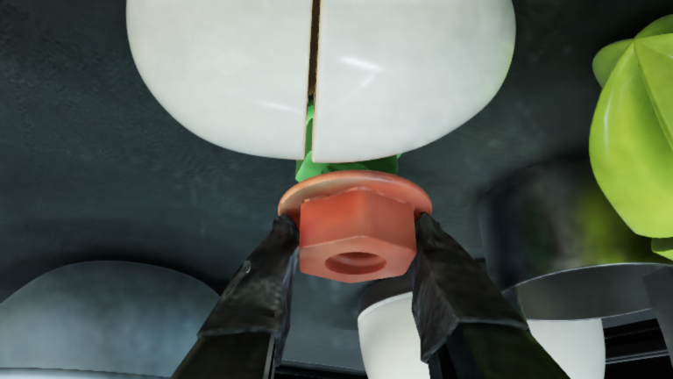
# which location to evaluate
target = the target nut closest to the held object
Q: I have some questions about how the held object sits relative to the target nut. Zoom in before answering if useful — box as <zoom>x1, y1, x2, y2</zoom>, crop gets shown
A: <zoom>240, 90, 470, 320</zoom>
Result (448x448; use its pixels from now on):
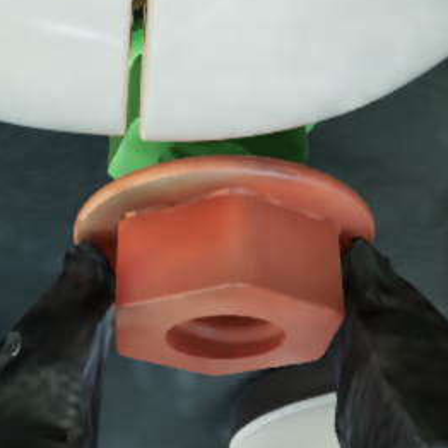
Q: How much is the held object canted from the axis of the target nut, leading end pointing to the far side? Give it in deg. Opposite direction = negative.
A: -1
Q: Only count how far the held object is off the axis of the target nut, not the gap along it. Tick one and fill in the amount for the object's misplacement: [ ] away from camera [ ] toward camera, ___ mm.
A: Toward camera, 7.8 mm
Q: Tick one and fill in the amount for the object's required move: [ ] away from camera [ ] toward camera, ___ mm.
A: Away from camera, 7.8 mm
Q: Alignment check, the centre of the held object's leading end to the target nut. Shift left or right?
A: left
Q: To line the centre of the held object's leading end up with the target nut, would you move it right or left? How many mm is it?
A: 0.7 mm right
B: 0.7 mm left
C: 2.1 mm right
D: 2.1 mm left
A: D
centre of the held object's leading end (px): [223, 231]
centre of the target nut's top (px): [205, 167]
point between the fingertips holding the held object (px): [221, 254]
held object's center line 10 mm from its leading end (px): [224, 311]
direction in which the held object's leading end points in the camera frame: [0.00, -0.86, 0.51]
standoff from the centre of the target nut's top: 13.7 mm
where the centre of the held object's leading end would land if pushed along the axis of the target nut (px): [222, 134]
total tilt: 1°
